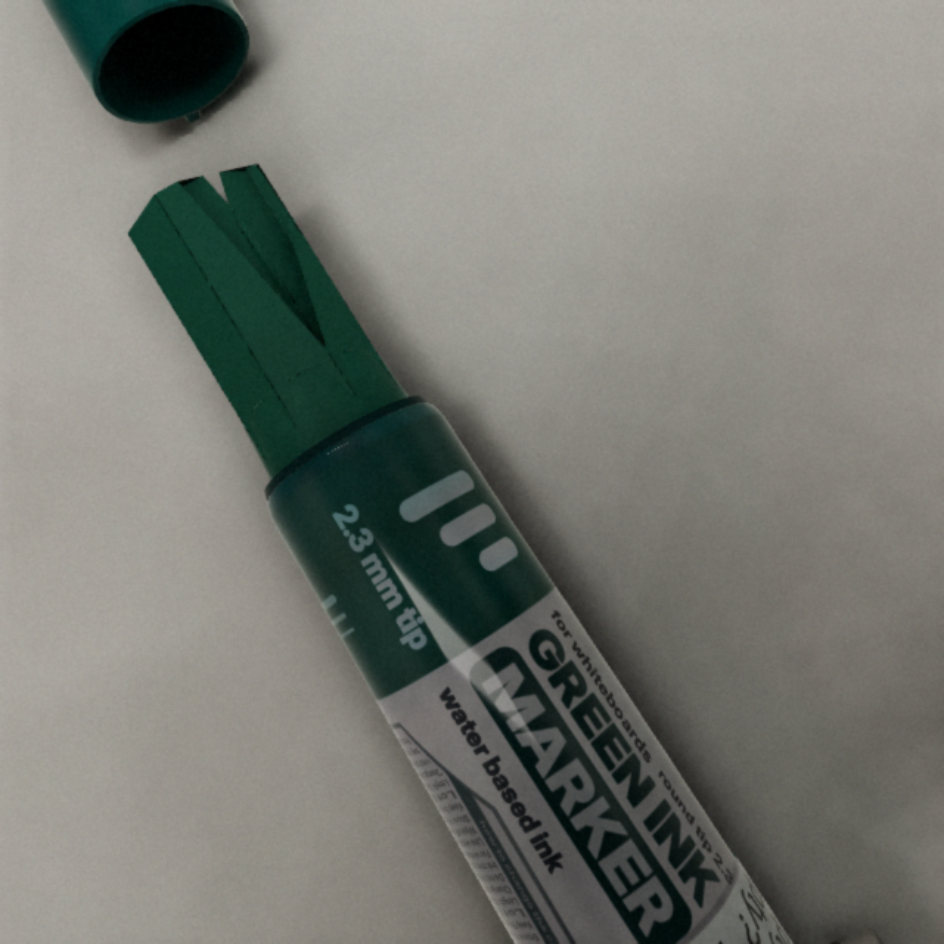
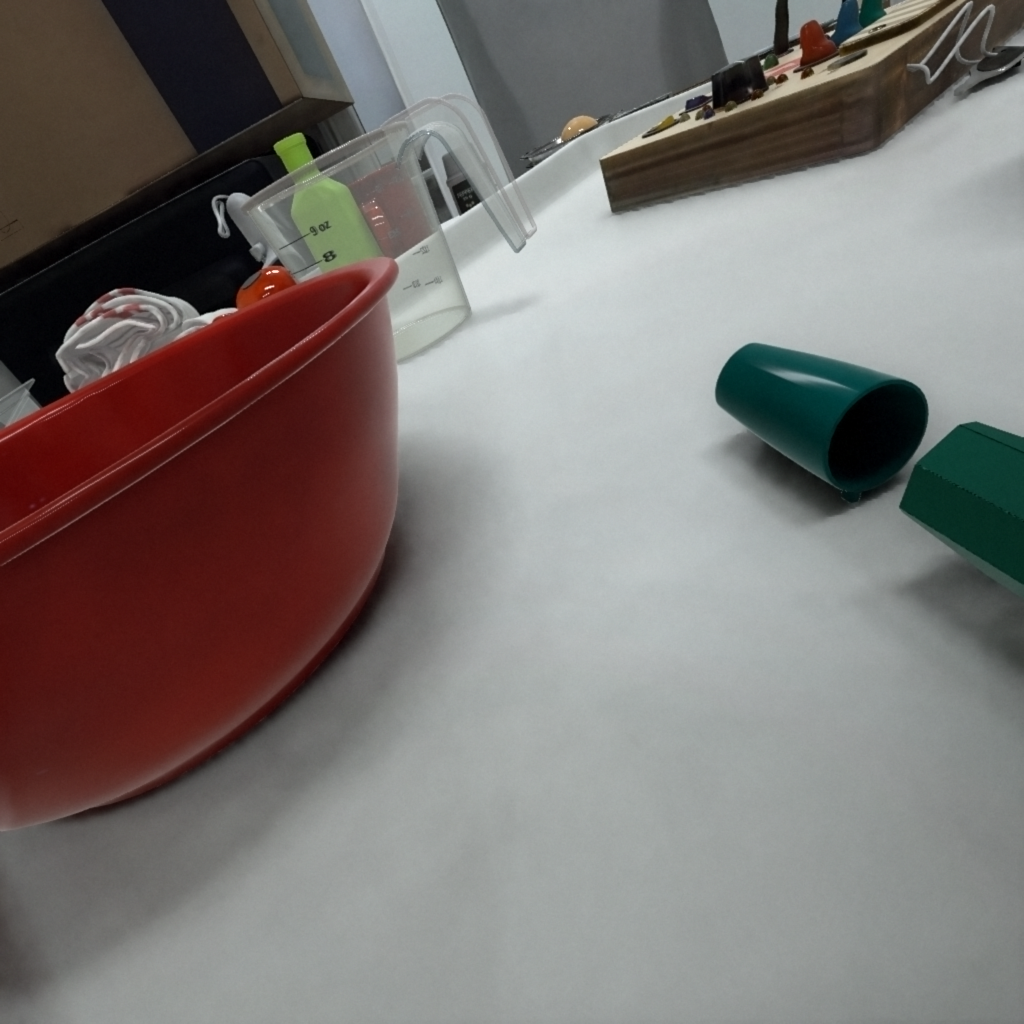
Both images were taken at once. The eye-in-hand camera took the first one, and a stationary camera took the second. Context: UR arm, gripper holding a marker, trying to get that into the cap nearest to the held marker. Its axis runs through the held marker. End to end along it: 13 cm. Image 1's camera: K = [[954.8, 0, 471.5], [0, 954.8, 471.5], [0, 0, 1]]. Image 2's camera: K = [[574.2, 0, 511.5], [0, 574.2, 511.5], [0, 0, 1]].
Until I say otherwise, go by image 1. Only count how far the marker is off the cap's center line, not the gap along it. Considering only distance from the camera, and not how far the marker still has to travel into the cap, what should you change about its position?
Move it farther from the camera
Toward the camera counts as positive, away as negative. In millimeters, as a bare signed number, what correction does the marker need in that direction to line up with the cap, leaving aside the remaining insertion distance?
-2.9
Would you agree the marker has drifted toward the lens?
Yes
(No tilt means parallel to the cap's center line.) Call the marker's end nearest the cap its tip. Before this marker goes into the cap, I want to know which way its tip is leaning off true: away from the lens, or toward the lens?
Toward the lens
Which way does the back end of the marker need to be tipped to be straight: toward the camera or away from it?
The back end needs to be tipped toward the camera.
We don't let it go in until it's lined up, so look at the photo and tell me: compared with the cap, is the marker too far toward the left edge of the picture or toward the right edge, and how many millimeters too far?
Toward the left edge, 5.2 mm
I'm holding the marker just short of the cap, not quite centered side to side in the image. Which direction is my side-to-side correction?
Rightward.
